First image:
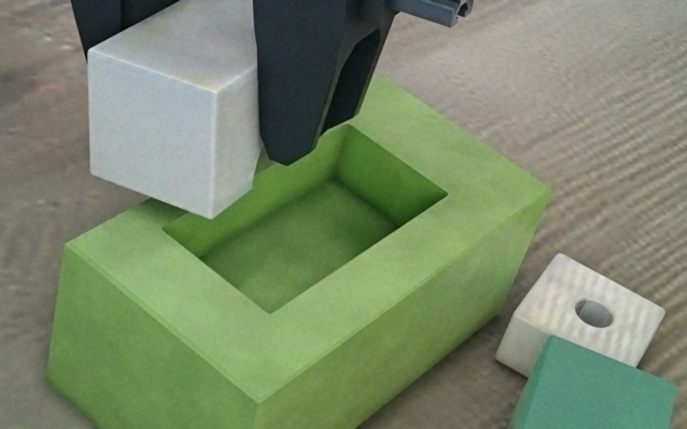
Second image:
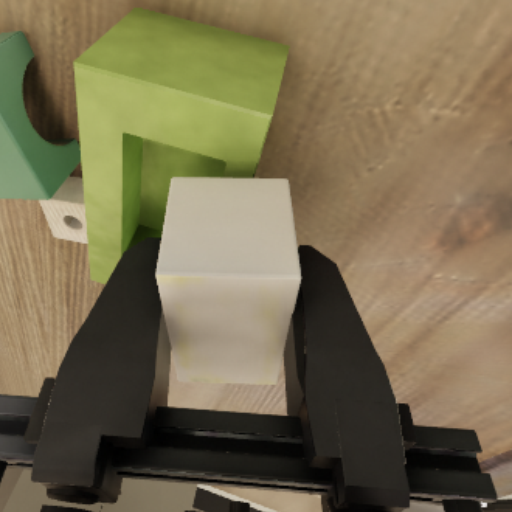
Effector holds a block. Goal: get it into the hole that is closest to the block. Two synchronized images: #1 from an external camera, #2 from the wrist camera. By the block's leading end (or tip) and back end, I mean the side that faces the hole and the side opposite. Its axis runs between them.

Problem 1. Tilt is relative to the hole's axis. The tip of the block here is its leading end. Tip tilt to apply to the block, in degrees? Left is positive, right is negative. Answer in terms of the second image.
-12.5°

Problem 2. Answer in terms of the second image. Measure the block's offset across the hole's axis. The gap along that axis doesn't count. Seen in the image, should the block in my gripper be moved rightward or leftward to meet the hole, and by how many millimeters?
Leftward, 21.9 mm

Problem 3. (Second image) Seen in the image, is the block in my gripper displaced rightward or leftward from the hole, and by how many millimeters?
Rightward, 21.9 mm

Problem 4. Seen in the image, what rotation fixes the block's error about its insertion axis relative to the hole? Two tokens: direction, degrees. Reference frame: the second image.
clockwise 9.2

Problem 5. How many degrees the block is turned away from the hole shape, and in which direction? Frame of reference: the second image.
9.2° counterclockwise

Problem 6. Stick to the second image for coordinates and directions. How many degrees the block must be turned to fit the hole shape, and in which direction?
9.2° clockwise

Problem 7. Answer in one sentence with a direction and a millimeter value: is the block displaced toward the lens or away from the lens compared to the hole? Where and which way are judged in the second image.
It is displaced 5.9 mm toward the lens.

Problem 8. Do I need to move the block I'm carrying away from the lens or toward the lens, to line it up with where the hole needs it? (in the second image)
I need to move it away from the lens.

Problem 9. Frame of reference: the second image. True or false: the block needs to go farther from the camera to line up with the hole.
True
